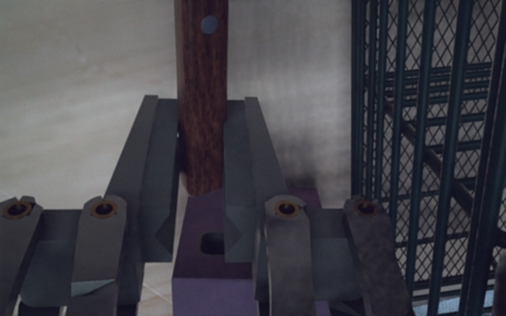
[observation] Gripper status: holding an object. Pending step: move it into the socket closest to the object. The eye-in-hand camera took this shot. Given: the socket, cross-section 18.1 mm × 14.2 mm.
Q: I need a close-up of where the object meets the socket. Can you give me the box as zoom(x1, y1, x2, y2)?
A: zoom(90, 0, 380, 290)
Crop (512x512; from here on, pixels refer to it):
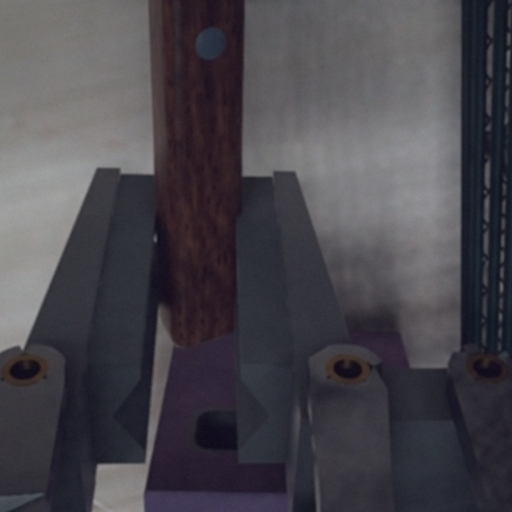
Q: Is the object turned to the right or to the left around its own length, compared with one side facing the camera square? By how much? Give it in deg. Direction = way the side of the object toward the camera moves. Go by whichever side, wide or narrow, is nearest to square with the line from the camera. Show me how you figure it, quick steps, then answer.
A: Across its leading end, its midline runs from [168, 342] to [230, 324]
Square to the camera, that would run from [166, 333] to [233, 332]
So it's rolled about 24° to the right
=> Right, 24 deg
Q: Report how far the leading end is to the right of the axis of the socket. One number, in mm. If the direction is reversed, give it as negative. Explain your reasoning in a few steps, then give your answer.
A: Leading end at [200, 333], socket at [237, 429]
Gap along the axis ≈ 24.5 mm
Pushed straight in, it lands at [200, 431]
Its miss has a component of 36.3 px to the left
Scale that way ≈ 4.62 px/mm
Offset = 36.3 / 4.62 = 7.9 mm
=> -7.9
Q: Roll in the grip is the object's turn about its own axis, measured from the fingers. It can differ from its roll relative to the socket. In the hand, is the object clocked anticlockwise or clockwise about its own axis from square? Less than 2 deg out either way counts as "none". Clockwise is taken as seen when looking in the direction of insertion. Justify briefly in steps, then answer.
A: Across its leading end, its midline runs from [168, 342] to [230, 324]
Square in the fingers, that would run from [166, 333] to [233, 332]
So it's rolled about 25° anticlockwise
=> Anticlockwise
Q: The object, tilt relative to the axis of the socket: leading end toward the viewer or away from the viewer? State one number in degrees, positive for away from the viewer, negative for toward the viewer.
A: 10
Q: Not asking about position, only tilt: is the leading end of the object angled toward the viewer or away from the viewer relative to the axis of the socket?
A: Away
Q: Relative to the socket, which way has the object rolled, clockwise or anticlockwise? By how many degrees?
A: Anticlockwise, 28 deg
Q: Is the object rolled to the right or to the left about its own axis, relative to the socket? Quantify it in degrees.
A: Right, 28 deg
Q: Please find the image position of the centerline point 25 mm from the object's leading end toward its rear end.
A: [198, 229]
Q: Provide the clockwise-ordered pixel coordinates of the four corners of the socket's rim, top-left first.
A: [198, 410], [278, 411], [278, 451], [192, 449]
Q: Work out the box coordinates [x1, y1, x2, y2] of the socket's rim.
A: [192, 410, 278, 451]
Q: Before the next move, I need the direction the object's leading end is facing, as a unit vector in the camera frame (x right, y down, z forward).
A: [-0.05, 0.81, 0.58]
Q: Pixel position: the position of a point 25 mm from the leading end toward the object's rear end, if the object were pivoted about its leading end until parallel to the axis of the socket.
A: [199, 219]
